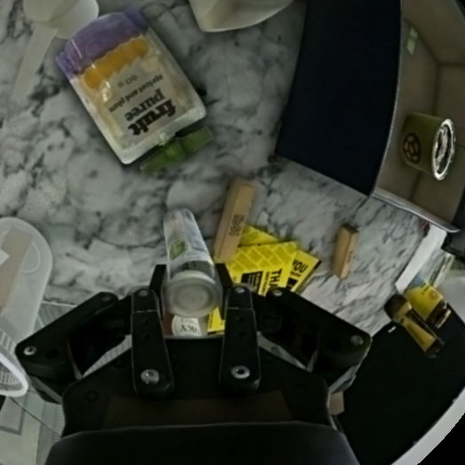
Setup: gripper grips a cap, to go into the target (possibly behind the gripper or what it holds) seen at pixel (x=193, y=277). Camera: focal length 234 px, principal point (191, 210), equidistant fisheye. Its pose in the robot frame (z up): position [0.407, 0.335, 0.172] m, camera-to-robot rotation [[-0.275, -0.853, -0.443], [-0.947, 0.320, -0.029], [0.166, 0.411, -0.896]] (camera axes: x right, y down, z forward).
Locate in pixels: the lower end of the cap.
(190, 287)
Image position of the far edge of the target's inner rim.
(197, 291)
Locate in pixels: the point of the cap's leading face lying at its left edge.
(169, 290)
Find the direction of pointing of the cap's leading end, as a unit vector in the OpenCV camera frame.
[-0.03, -0.38, 0.93]
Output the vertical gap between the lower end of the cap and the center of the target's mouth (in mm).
8.5
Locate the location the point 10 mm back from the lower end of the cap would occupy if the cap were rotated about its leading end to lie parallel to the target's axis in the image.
(193, 299)
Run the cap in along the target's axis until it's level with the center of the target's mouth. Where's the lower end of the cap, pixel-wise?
(188, 278)
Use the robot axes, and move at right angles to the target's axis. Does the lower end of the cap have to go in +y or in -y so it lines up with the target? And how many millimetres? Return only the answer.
3.5 mm -y
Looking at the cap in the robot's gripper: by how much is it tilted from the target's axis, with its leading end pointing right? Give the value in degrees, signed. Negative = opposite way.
7
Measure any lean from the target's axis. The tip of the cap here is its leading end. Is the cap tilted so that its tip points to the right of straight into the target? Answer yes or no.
yes
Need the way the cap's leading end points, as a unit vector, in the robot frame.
[-0.08, -0.12, -0.99]
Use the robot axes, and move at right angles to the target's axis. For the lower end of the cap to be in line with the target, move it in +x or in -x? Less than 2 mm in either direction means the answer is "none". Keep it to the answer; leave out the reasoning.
none
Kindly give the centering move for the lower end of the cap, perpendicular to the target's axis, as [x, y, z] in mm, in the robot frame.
[-0.2, -3.5, 0.0]
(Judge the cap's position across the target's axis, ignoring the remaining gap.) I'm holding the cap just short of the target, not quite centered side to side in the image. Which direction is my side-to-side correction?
Rightward.
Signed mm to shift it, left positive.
-3.5 mm
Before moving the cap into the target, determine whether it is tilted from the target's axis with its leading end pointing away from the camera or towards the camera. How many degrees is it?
4° away
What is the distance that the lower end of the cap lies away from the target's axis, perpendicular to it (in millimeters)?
3.5
